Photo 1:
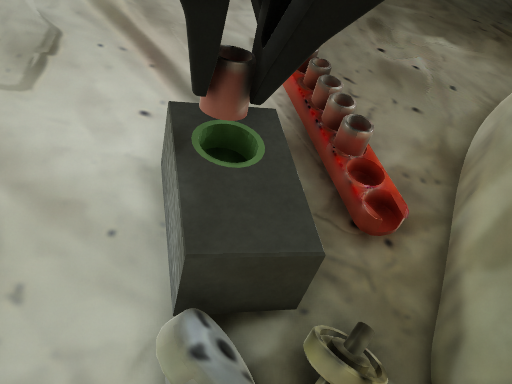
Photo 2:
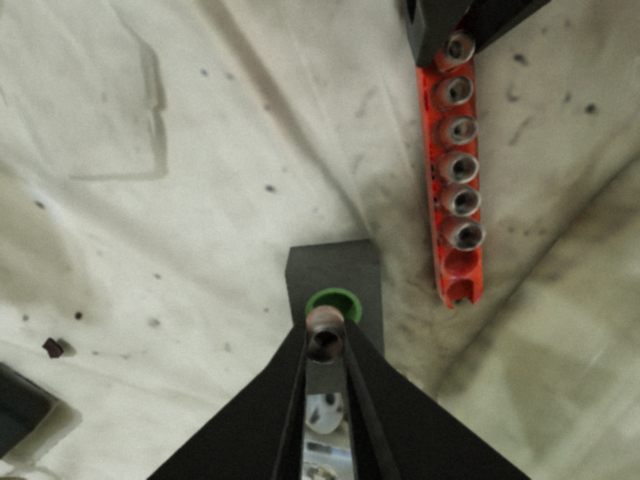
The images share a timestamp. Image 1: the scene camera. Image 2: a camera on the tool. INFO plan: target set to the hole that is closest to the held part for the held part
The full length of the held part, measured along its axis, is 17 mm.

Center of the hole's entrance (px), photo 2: (333, 312)
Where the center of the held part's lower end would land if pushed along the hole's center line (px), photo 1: (217, 136)

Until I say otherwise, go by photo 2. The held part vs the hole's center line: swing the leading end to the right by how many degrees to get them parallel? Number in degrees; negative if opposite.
1

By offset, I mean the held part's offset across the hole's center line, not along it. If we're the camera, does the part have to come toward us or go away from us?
away from us

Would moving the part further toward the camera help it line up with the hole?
No
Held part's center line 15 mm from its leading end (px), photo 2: (326, 342)

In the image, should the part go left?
No
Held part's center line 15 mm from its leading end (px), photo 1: (232, 59)
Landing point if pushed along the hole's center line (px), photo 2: (324, 307)
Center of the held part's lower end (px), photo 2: (325, 322)
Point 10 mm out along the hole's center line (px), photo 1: (235, 116)
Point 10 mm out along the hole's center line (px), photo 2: (334, 327)
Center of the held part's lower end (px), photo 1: (223, 109)
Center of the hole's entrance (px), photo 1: (228, 142)

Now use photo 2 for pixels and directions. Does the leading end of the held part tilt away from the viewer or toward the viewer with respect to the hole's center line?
Away

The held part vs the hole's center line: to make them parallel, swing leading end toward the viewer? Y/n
Yes

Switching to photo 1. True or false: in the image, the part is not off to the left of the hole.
False

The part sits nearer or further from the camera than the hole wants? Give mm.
Further, 1 mm.

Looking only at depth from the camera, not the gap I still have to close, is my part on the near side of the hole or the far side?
It's on the far side.

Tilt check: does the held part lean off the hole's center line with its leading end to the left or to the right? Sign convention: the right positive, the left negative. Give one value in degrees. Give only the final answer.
2

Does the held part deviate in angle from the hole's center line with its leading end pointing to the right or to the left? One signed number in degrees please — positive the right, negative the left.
2
